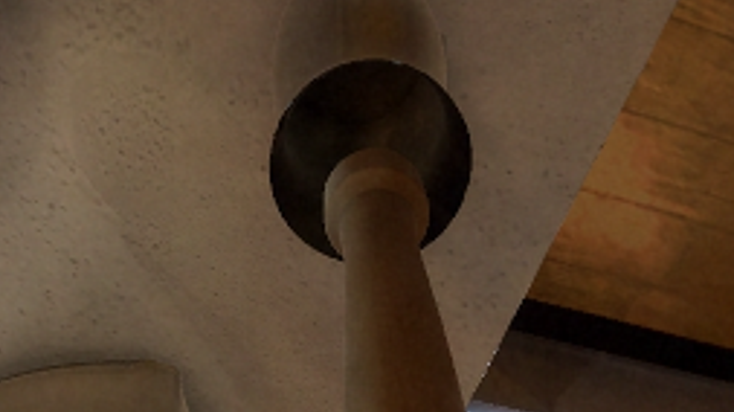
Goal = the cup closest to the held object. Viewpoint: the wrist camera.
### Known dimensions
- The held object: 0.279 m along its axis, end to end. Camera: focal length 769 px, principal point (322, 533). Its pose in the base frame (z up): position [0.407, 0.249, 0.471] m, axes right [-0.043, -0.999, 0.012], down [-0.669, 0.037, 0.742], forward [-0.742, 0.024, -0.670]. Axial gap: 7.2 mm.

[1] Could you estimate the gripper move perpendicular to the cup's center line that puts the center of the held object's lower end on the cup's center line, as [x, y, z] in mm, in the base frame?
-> [7.2, 0.5, 0.0]
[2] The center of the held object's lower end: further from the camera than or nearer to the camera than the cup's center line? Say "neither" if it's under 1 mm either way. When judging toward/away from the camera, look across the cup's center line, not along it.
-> Further
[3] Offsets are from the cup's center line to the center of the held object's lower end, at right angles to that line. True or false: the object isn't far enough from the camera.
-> False
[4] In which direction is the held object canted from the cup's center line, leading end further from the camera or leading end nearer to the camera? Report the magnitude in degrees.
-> Nearer, 1.1°
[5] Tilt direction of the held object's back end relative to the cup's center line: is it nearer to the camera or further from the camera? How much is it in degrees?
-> Further, 1.1°
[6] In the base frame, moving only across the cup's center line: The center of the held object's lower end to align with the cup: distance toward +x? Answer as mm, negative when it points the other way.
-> 7
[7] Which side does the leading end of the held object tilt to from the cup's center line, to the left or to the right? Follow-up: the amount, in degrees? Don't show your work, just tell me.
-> Left, 0.2°
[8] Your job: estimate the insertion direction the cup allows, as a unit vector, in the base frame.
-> [0.00, 0.00, -1.00]
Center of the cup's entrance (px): (370, 170)
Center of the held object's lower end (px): (373, 196)
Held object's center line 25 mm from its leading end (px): (377, 227)
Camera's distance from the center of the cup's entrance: 33.9 cm
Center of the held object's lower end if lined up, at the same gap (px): (371, 178)
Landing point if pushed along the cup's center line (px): (372, 188)
